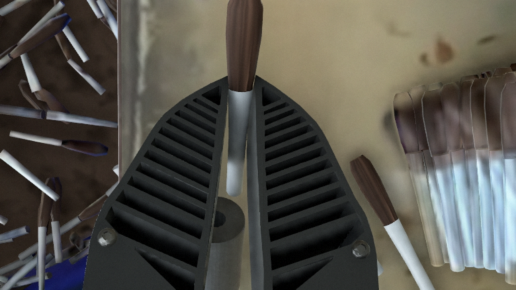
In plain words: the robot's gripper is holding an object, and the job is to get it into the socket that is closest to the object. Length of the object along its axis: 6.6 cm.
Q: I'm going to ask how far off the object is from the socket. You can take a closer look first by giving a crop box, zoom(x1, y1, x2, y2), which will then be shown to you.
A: zoom(140, 90, 310, 260)
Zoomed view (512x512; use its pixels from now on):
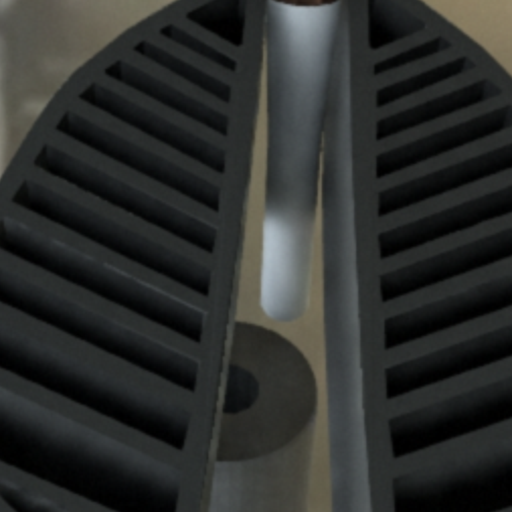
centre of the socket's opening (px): (228, 388)
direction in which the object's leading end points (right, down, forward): [-0.06, 0.66, 0.75]
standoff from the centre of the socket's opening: 2.6 mm
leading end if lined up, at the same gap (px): (228, 371)
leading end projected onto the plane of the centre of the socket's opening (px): (283, 321)
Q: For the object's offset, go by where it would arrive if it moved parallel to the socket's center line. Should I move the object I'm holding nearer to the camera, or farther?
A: I should move it nearer.
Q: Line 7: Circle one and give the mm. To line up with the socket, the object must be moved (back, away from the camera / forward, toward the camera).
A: Forward, toward the camera, 8.4 mm
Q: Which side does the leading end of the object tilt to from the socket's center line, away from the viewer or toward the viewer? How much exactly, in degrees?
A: away, 4°
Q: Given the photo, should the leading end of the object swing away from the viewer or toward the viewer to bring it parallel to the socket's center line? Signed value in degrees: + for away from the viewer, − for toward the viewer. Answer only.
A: -4
